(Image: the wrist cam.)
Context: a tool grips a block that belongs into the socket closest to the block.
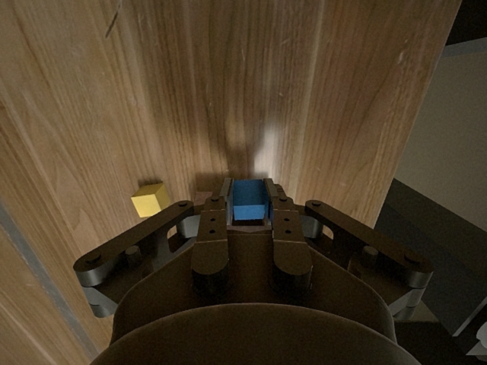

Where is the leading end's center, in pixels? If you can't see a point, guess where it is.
[248, 206]

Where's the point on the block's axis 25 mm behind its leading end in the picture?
[248, 192]

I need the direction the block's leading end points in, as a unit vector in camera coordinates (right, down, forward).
[0.01, 0.58, 0.82]

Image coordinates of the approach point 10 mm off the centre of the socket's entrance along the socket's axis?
[247, 205]

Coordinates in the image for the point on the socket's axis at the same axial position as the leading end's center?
[247, 209]

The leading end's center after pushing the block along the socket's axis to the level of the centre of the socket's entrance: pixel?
[248, 208]

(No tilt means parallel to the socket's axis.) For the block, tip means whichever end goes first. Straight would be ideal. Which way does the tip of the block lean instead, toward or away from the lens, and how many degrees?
Away from the lens, 5°

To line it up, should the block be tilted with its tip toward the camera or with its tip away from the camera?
Tilt it 5° with its tip toward the camera.

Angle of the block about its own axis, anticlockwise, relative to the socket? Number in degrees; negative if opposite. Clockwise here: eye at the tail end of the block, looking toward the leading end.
+2

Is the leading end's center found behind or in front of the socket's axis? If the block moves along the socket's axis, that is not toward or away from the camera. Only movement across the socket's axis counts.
behind

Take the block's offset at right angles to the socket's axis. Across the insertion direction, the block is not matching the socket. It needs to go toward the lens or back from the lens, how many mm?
Toward the lens, 3 mm.
